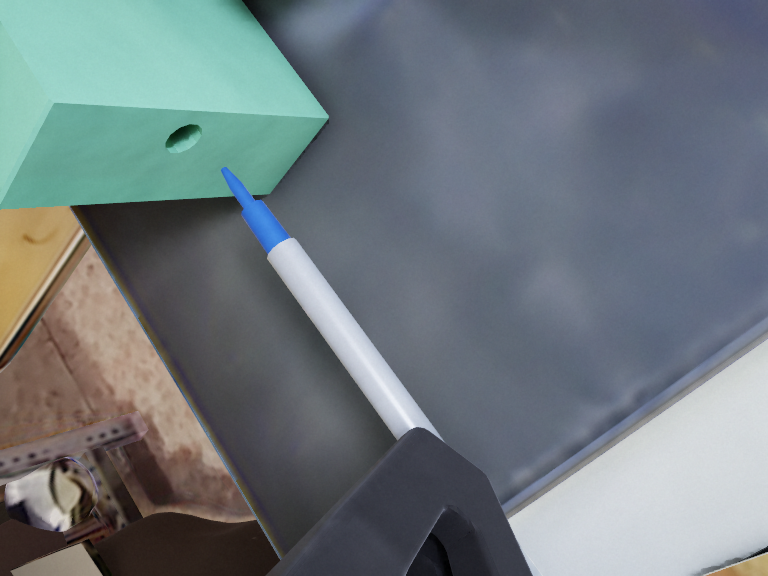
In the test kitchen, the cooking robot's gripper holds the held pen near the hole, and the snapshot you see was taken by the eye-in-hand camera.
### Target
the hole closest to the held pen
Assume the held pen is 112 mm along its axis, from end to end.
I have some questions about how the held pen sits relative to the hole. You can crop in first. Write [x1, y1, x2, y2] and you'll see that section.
[100, 60, 340, 300]
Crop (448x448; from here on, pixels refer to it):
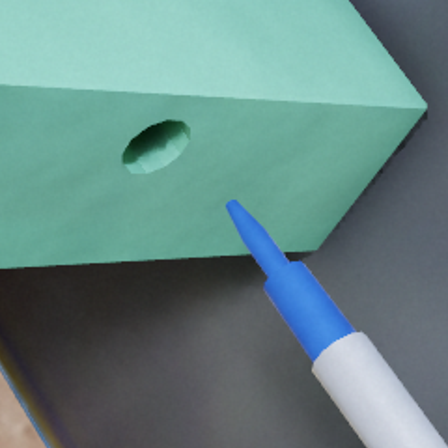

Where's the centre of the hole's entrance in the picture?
(156, 147)

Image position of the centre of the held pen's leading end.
(230, 203)

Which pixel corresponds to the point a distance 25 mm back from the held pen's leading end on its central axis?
(383, 414)

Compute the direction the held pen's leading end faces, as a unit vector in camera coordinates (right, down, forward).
[-0.58, -0.77, 0.25]

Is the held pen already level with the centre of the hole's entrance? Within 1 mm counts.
no

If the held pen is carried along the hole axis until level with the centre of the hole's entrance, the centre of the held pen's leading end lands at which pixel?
(174, 121)

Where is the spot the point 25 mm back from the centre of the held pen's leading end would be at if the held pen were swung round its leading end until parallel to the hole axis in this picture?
(376, 416)

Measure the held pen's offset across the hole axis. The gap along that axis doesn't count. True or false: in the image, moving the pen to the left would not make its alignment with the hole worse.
True

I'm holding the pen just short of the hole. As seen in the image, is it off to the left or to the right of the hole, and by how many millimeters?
To the right, 2.7 mm

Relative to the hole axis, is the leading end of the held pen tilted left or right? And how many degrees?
left, 1 deg

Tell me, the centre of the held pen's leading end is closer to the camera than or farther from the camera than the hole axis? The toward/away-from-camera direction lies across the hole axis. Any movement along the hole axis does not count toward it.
closer

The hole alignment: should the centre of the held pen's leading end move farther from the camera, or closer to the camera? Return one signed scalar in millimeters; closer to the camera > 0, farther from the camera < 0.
-1.9

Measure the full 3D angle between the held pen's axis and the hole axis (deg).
2 deg
